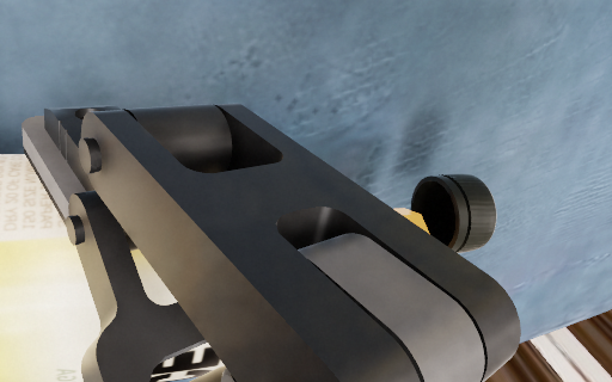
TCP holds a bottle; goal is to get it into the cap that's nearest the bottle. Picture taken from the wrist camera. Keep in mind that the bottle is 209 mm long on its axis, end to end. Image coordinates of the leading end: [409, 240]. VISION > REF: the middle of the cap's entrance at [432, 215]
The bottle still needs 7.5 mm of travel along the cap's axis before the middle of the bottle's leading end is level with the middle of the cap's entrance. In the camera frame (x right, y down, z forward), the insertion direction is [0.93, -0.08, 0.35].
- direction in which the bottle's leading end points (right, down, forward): [0.89, -0.02, 0.46]
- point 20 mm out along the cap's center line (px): [384, 221]
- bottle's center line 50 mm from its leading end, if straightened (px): [279, 257]
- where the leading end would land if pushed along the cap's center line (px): [426, 238]
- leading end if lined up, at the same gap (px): [415, 217]

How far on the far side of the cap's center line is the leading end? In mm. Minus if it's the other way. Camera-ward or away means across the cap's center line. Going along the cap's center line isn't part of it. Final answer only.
6

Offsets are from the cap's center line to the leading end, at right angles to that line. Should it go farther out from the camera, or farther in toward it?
Farther in toward the camera, 6 mm.

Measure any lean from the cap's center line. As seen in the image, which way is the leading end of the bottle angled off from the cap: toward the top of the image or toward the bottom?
bottom

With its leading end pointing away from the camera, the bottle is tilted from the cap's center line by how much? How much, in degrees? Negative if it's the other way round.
7
